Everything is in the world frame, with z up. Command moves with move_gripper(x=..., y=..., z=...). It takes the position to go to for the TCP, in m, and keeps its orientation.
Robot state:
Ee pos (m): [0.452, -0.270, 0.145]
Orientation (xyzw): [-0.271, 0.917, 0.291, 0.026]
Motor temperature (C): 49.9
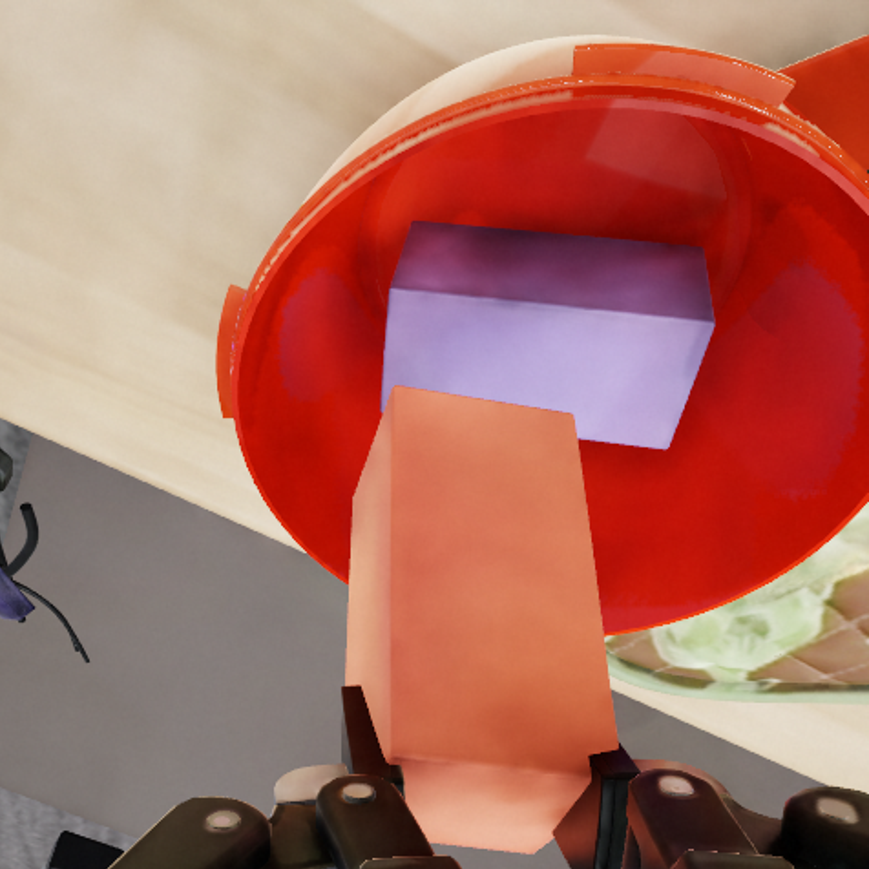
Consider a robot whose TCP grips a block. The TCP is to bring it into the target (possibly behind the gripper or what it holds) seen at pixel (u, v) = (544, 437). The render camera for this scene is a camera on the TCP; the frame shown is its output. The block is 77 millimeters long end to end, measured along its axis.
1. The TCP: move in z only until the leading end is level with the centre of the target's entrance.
move_gripper(x=0.452, y=-0.270, z=0.137)
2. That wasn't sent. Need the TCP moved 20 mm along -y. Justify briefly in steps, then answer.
Now at [0.452, -0.270, 0.145]
Move by [0.000, -0.020, 0.000]
x: 0.452 + 0.000 = 0.452
y: -0.270 - 0.020 = -0.290
z: 0.145 + 0.000 = 0.145
=> move_gripper(x=0.452, y=-0.290, z=0.145)
